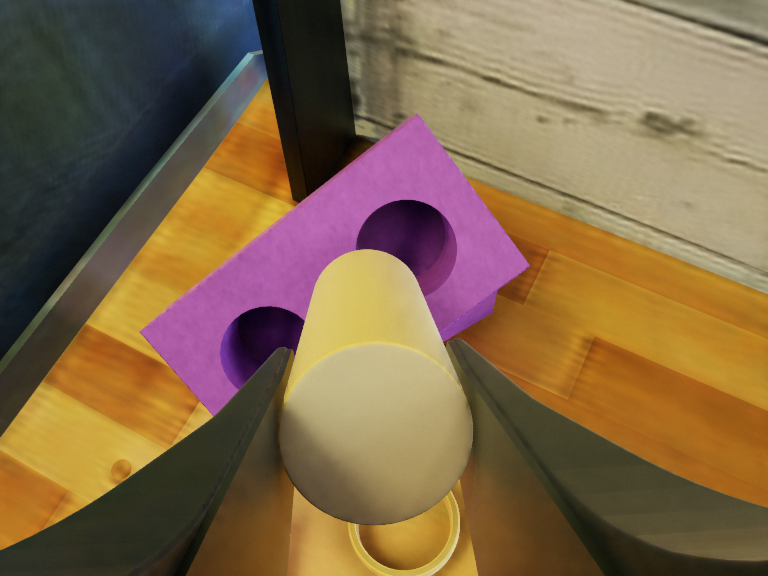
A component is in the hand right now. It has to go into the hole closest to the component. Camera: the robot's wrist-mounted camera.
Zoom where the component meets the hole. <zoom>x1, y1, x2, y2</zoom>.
<zoom>260, 150, 610, 500</zoom>
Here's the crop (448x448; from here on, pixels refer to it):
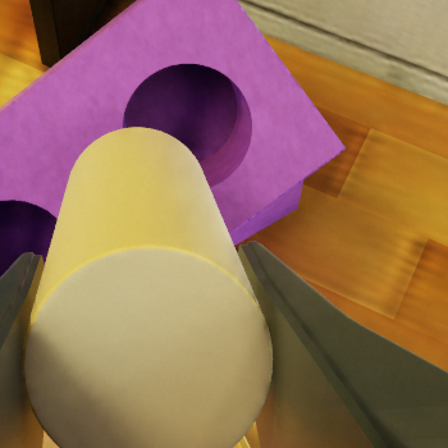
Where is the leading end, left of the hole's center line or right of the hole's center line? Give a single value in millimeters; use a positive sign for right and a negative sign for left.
-11.9
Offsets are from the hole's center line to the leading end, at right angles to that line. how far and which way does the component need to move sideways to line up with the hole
11.9 mm right
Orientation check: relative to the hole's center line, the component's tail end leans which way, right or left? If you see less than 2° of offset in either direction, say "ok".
ok
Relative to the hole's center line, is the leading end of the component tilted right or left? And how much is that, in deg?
left, 1°
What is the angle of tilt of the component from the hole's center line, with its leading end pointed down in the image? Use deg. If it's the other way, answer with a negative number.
0
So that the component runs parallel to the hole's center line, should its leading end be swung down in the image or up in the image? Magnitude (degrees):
0°
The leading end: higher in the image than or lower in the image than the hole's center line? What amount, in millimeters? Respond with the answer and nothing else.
lower, 10.2 mm
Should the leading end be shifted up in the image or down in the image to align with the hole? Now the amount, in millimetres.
up, 10.2 mm
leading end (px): [137, 195]
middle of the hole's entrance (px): [187, 128]
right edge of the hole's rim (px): [252, 128]
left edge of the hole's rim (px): [122, 128]
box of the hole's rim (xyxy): [122, 63, 252, 191]
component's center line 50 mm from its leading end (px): [141, 265]
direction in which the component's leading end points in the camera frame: [-0.04, -0.20, 0.98]
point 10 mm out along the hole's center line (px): [189, 135]
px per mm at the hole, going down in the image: 4.2
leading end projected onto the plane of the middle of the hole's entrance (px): [136, 172]
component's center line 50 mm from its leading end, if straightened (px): [138, 267]
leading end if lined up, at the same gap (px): [194, 147]
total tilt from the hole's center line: 1°
